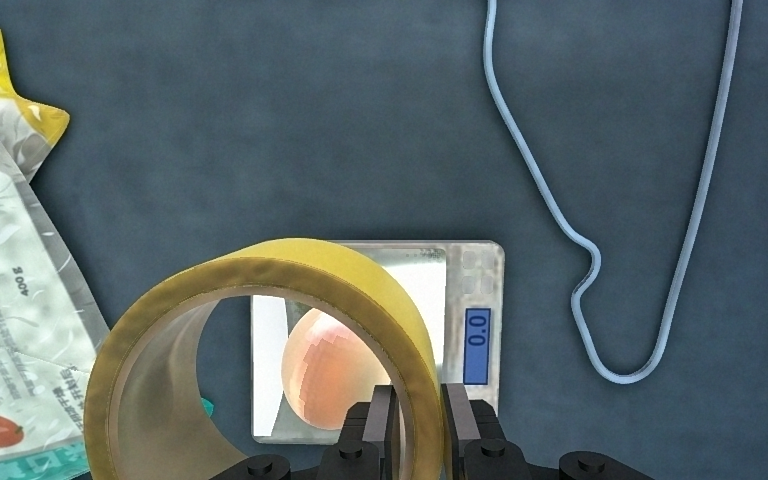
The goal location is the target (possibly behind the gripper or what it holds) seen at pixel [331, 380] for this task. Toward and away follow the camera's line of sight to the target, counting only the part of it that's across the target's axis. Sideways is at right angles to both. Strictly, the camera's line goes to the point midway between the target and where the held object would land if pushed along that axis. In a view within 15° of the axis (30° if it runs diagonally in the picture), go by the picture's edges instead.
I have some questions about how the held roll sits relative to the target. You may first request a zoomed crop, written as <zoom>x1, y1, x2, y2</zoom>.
<zoom>120, 120, 480, 480</zoom>
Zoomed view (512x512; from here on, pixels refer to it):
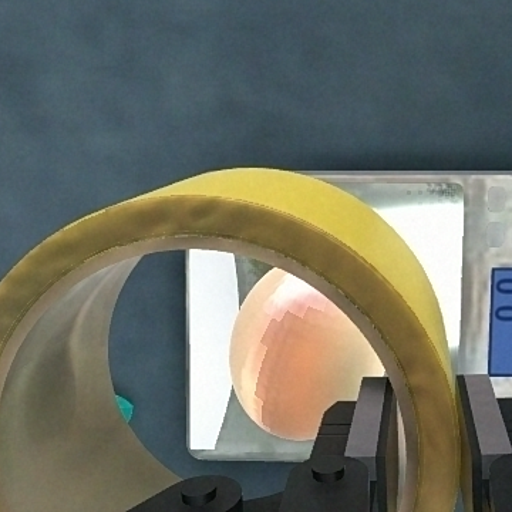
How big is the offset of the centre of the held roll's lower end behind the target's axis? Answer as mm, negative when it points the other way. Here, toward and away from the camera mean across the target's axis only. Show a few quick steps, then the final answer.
Leading end at (256, 357), target at (300, 370)
Gap along the axis ≈ 12.0 mm
Pushed straight on, it lands at (265, 343)
Its miss has a component of 9.4 px toward the viewer
Scale that way ≈ 3.4 px/mm
Offset = 9.4 / 3.4 = 2.8 mm
Answer: -2.8
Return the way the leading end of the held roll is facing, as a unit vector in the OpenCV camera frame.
[0.06, -0.10, 0.99]
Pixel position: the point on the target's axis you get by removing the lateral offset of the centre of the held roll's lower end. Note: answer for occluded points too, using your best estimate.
(293, 387)
